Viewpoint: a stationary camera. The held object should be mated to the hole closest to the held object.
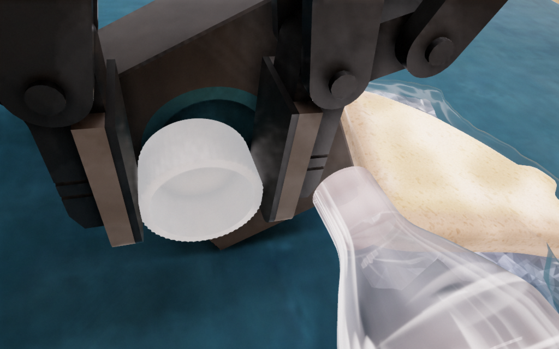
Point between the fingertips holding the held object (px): (202, 188)
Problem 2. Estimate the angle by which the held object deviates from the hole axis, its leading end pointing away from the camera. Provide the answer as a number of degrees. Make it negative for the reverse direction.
0.6
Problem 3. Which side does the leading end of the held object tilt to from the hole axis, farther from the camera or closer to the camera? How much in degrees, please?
0.6 degrees farther
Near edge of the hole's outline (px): (204, 100)
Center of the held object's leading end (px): (195, 159)
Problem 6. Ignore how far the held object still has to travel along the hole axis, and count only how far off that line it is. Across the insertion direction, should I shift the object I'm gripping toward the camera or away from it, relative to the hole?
I should shift it away from the camera.
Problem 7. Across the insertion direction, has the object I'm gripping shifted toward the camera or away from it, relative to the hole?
It has shifted toward the camera.
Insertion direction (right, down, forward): [-0.29, -0.70, 0.65]
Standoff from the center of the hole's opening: 7 mm
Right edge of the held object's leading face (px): (247, 147)
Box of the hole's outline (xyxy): [156, 99, 266, 183]
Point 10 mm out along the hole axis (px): (219, 168)
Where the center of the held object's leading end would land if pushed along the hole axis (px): (191, 143)
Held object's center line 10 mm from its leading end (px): (200, 184)
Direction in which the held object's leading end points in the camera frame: [-0.28, -0.70, 0.66]
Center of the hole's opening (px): (213, 145)
